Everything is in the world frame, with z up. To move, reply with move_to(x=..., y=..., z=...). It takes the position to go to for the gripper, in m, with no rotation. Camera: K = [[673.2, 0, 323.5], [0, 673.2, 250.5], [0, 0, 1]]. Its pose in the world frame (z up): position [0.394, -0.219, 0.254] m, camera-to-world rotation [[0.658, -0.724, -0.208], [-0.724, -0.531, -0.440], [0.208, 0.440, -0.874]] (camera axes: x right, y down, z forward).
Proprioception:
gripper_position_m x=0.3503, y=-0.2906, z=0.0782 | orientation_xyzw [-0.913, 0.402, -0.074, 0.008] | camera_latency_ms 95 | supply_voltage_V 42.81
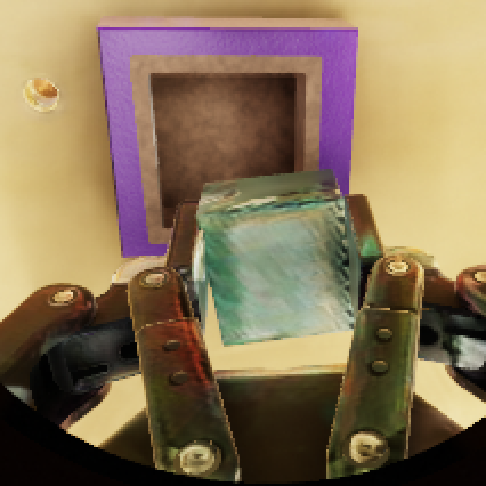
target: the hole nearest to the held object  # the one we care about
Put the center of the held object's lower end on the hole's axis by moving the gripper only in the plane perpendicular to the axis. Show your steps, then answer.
Now at x=0.3503, y=-0.2906, z=0.0782
Move by x=0.0106, y=0.0257, z=0.0000
x: 0.3503 + 0.0106 = 0.3609
y: -0.2906 + 0.0257 = -0.2649
z: 0.0782 + 0.0000 = 0.0782
=> move_to(x=0.3609, y=-0.2649, z=0.0782)
